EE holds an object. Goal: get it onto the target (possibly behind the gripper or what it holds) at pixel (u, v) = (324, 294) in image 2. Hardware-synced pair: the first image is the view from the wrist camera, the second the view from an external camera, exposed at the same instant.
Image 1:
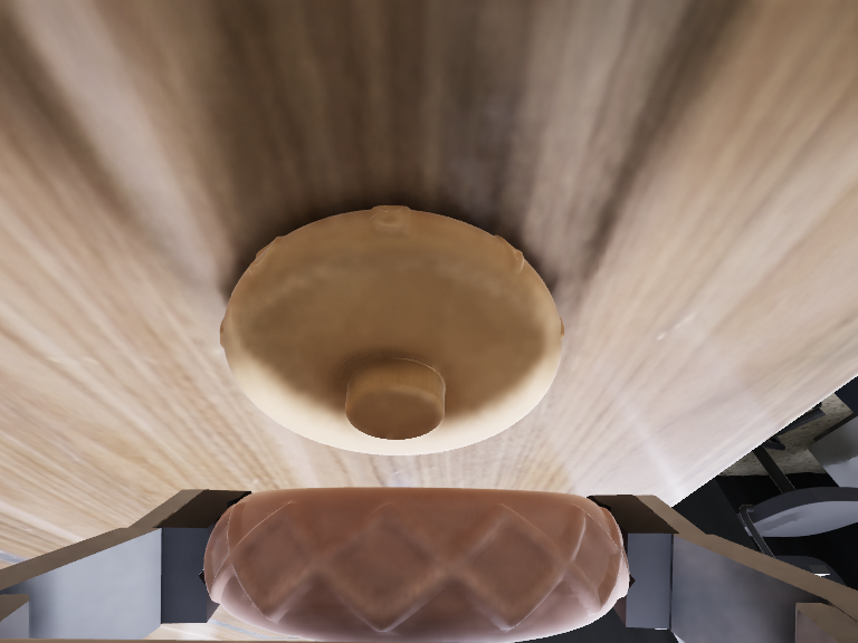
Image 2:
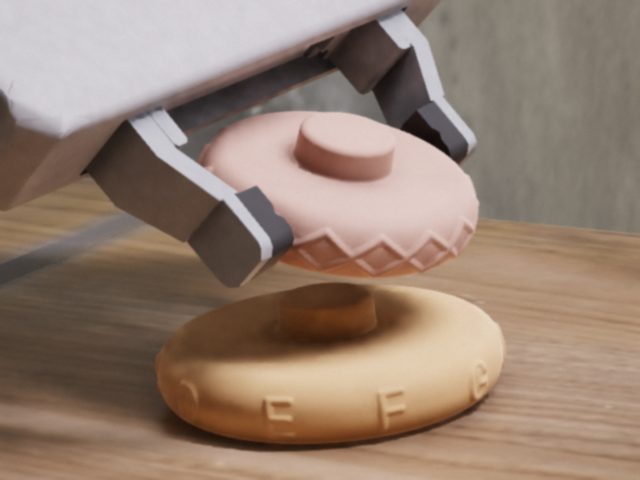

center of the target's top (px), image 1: (394, 417)
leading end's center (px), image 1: (419, 496)
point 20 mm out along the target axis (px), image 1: (390, 499)
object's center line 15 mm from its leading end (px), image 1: (418, 581)
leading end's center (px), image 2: (332, 219)
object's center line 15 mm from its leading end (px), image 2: (341, 169)
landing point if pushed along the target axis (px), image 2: (337, 288)
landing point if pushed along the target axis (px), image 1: (419, 417)
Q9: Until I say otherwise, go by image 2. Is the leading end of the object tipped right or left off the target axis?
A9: left
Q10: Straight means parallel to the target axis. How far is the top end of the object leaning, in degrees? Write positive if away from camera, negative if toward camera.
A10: -12°
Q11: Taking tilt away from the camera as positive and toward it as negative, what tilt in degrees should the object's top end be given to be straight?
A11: +12°
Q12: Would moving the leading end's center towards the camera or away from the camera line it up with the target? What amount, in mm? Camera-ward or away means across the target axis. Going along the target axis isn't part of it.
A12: 5.4 mm towards
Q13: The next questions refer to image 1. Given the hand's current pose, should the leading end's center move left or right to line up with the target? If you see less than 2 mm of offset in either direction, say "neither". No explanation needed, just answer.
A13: left
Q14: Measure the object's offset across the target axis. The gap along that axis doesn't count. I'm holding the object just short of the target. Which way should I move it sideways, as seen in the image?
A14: Left.
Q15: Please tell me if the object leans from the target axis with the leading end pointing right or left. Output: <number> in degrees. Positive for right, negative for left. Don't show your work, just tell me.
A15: 1
